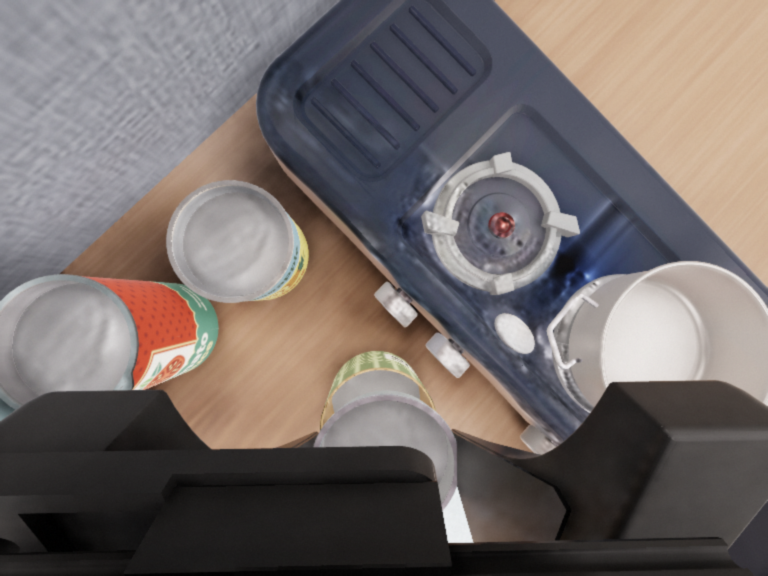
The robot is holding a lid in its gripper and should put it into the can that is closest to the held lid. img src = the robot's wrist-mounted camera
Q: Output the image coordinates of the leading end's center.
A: (385, 451)
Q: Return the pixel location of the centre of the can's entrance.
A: (379, 427)
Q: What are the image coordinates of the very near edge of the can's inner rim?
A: (371, 370)
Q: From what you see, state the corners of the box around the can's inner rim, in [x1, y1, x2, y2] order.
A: [322, 370, 434, 483]
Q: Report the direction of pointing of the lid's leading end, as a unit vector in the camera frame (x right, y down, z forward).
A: [-0.02, -0.08, 1.00]
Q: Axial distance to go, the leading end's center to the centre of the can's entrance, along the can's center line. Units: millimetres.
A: 24 mm
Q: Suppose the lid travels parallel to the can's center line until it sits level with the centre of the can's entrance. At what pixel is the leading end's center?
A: (381, 429)
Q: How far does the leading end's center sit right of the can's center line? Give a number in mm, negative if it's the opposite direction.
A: +1
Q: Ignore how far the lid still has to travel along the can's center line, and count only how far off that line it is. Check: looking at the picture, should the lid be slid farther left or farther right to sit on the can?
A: Farther left
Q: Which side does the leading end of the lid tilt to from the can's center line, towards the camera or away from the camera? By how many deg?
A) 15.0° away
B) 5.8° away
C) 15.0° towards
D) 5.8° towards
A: D
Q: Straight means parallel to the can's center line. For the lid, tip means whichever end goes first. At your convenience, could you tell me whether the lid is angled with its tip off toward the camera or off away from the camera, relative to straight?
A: Toward
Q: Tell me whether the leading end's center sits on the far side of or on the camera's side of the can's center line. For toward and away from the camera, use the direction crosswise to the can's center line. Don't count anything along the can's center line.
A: Far side
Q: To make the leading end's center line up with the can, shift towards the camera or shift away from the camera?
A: Towards
